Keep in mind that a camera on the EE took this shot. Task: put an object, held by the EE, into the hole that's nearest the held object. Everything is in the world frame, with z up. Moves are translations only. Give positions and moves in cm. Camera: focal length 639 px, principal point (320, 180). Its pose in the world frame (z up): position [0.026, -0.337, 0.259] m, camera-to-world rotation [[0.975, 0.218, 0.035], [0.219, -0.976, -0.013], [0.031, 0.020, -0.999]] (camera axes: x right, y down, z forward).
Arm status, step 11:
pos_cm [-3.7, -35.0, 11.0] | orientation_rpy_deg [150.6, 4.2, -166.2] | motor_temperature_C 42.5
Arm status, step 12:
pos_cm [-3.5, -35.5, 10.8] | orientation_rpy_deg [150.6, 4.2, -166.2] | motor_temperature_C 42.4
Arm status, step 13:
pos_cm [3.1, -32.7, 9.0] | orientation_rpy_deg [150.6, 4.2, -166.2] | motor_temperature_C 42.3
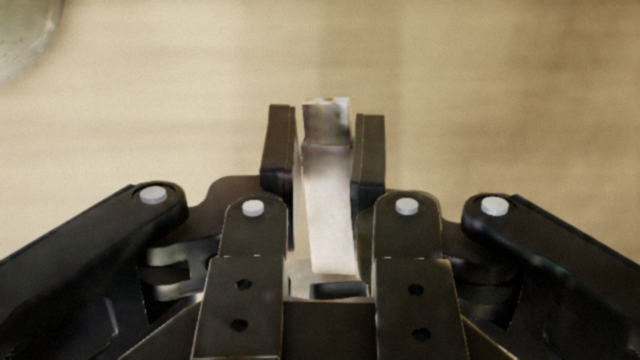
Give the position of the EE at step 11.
[-3.7, -35.0, 11.0]
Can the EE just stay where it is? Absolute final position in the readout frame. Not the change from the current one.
[3.1, -32.7, 9.0]
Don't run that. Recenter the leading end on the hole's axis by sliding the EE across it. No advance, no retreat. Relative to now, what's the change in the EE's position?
[0.1, -0.3, 0.5]
